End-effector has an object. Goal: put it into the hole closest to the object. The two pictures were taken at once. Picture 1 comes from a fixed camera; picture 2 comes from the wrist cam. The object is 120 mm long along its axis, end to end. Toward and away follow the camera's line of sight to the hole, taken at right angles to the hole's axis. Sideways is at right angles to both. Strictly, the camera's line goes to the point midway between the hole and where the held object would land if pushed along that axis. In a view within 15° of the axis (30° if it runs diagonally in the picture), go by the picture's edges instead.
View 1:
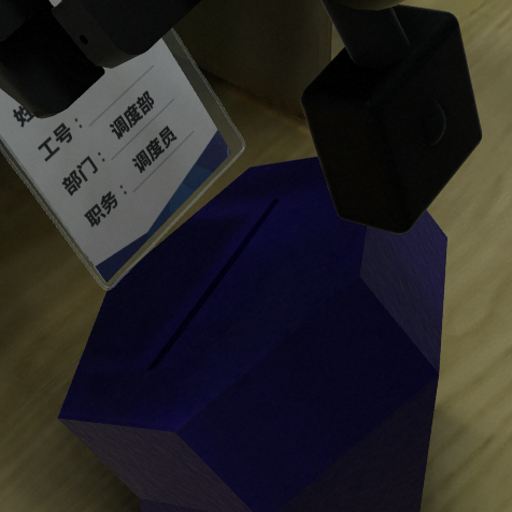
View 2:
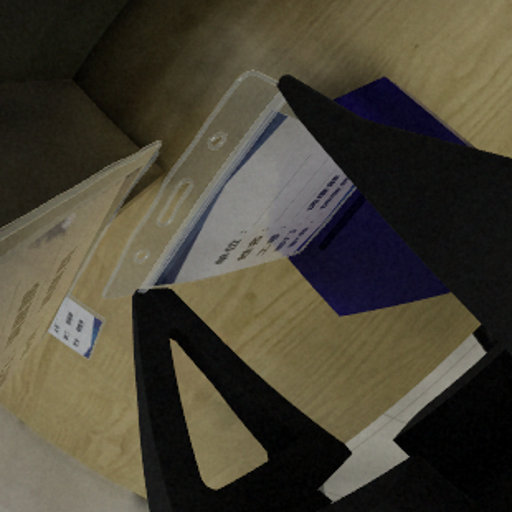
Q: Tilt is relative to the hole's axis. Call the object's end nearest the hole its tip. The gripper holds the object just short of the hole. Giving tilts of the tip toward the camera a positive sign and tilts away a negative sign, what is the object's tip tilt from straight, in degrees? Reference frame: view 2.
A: -7°
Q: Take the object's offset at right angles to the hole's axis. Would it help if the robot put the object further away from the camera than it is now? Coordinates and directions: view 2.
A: Yes
